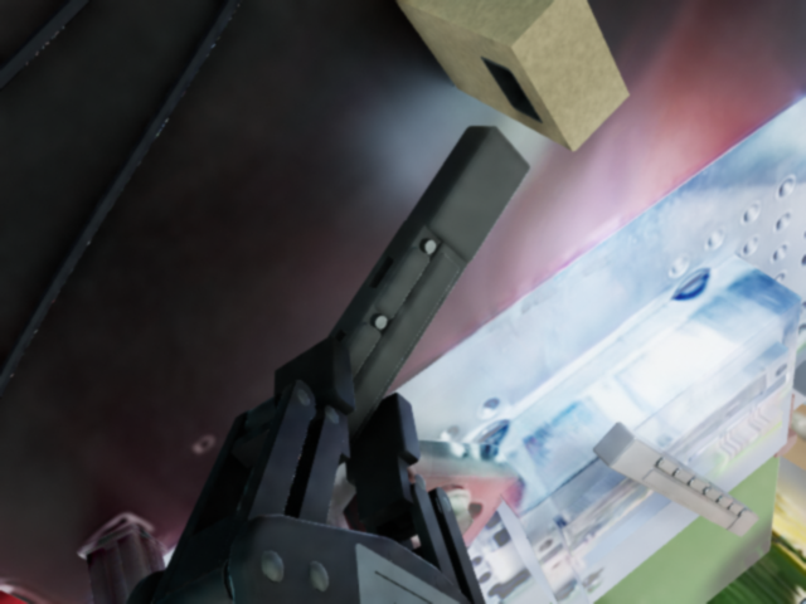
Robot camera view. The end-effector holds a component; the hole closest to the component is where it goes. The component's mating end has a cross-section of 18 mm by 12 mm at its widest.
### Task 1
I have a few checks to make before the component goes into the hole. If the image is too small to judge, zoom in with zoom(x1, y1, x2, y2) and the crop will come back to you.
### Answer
zoom(240, 0, 620, 380)
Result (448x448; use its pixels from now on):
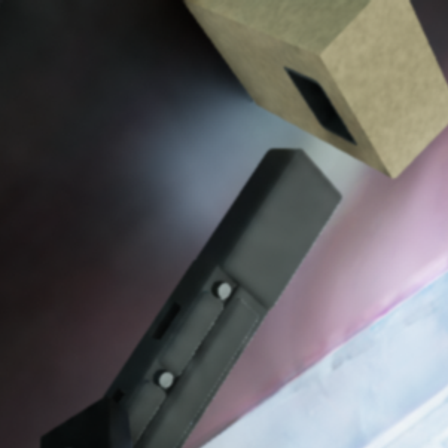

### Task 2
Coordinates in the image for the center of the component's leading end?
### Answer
(307, 171)

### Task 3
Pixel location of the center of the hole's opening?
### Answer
(320, 106)

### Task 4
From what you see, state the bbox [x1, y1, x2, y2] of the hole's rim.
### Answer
[285, 69, 354, 142]

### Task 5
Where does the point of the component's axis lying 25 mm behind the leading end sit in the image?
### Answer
(250, 258)

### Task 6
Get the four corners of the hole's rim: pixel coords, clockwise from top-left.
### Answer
(285, 69), (319, 84), (354, 142), (322, 125)

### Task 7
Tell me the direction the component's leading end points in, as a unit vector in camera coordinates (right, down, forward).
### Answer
[0.54, -0.83, 0.14]

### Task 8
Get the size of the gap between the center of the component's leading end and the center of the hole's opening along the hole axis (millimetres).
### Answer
11.4 mm

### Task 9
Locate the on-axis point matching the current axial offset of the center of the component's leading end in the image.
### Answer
(285, 143)

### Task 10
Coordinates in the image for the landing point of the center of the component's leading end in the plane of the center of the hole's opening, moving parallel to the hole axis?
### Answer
(342, 135)

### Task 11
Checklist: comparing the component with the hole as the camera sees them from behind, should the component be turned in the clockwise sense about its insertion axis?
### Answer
Yes

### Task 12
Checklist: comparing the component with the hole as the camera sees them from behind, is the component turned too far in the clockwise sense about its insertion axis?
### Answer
No

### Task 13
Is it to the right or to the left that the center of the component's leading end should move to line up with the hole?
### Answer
left

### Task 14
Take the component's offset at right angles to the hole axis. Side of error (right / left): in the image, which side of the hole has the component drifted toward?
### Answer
Right

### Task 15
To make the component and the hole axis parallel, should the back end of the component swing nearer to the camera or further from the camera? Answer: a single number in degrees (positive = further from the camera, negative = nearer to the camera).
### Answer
13

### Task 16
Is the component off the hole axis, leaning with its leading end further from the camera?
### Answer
yes

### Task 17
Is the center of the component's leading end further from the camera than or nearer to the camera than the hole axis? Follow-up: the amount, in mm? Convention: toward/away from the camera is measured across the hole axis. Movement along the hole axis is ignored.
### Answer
further, 4.0 mm

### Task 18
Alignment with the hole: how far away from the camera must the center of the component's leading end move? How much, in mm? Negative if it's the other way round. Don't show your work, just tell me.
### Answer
-4.0

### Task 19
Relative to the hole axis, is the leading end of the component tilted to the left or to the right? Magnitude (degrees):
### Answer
left, 10 deg

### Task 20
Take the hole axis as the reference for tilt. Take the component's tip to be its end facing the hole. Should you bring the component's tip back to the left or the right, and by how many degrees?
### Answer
The right, 10°
